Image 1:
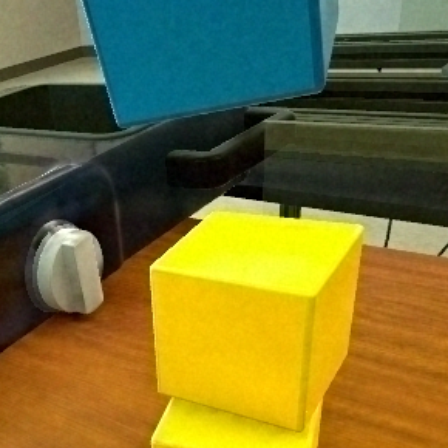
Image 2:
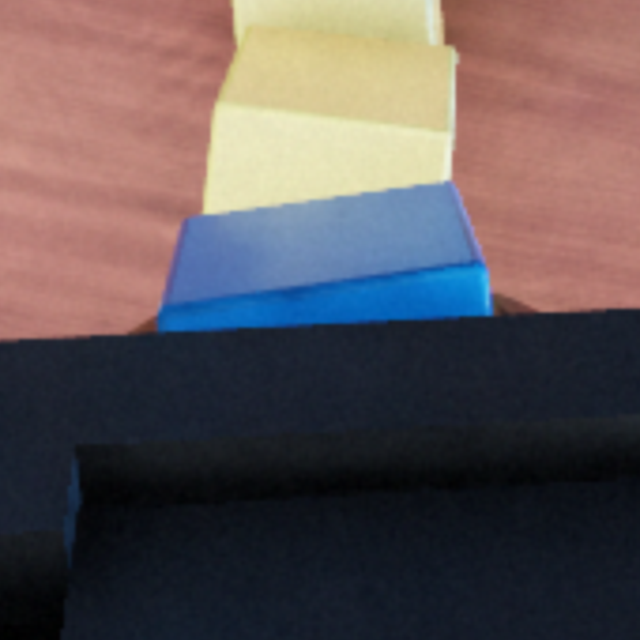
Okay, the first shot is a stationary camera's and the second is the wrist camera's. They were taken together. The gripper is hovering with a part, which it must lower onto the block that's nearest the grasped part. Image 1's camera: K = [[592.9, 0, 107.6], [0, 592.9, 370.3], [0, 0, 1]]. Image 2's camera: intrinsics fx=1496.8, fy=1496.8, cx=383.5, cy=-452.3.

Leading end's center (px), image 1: x=230, y=73
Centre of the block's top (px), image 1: x=257, y=244
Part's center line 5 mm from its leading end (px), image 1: x=225, y=39
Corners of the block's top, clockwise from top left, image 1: x=144, y=267, x=212, y=208, x=366, y=223, x=318, y=294
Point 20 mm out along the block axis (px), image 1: x=260, y=130
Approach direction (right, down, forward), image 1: [0.12, 0.81, 0.57]
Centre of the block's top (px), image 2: x=321, y=231
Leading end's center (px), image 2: x=334, y=339
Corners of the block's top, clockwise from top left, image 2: x=208, y=102, x=456, y=128, x=434, y=360, x=188, y=332
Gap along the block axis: 29.2 mm
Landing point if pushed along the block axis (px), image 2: x=352, y=207
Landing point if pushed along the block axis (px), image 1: x=231, y=250

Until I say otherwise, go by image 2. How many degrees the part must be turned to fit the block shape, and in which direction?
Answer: 12° clockwise

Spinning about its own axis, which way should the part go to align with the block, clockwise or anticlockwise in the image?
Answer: It should go clockwise.

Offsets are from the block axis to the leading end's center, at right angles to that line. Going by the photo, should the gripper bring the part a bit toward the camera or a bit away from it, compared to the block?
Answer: A bit away from the camera, 3.7 mm.

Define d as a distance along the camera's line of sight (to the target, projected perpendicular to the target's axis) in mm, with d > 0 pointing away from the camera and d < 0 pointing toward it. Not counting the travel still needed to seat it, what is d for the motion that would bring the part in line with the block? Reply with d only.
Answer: 3.7

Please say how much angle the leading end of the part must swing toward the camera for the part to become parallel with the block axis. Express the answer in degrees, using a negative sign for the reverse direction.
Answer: 12

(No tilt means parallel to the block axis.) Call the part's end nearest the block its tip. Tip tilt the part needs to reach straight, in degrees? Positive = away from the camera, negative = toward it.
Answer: -12°

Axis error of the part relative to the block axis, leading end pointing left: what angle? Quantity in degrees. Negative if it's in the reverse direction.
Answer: 4

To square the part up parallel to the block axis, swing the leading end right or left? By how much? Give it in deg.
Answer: 4° right

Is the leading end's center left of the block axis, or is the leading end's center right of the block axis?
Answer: Right

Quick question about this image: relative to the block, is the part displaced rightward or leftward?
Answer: It's displaced rightward.
